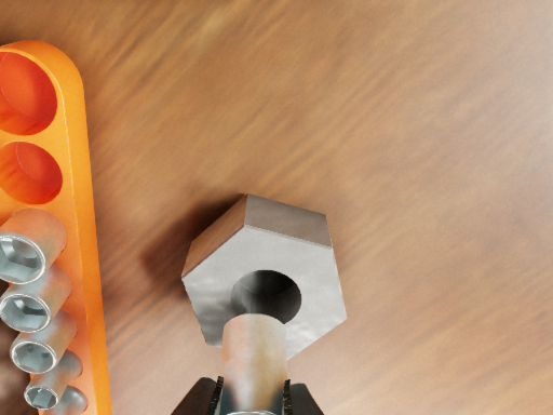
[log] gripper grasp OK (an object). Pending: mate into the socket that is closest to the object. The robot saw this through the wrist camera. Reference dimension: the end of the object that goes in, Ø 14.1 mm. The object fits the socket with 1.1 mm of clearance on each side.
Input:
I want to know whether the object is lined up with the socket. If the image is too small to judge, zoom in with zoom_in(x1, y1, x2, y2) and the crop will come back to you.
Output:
zoom_in(130, 195, 350, 415)
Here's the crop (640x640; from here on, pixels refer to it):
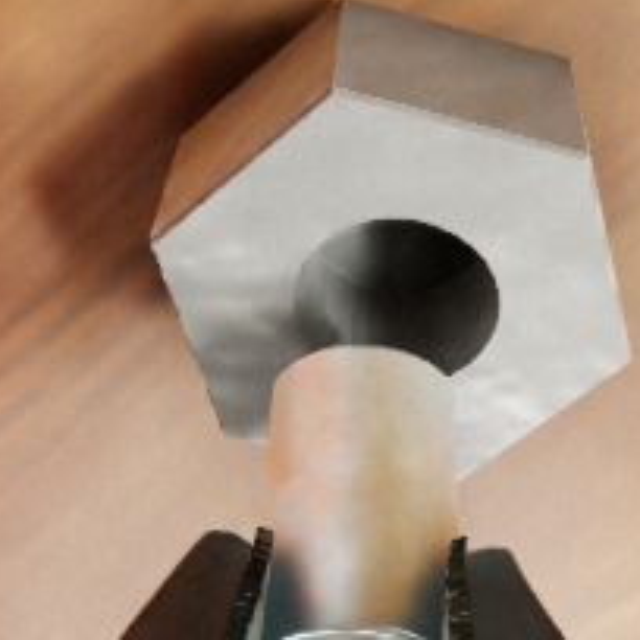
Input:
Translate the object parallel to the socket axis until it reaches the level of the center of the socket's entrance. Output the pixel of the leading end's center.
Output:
[366, 351]
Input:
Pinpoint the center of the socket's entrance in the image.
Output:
[395, 305]
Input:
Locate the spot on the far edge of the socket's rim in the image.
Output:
[391, 387]
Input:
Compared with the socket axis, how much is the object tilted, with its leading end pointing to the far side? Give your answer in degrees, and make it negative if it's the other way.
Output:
-18.0
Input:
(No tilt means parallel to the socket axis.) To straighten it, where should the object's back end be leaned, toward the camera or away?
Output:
It should be leaned toward the camera.
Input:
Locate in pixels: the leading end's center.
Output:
[364, 392]
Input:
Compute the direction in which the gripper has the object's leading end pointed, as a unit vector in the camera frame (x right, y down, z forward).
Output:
[0.01, -0.70, 0.71]
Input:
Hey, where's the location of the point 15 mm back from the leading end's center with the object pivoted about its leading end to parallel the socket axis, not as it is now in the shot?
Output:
[355, 543]
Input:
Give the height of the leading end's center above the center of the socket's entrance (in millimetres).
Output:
4.8 mm
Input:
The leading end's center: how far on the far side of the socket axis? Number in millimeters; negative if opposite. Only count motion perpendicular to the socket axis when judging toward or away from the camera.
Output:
4.5
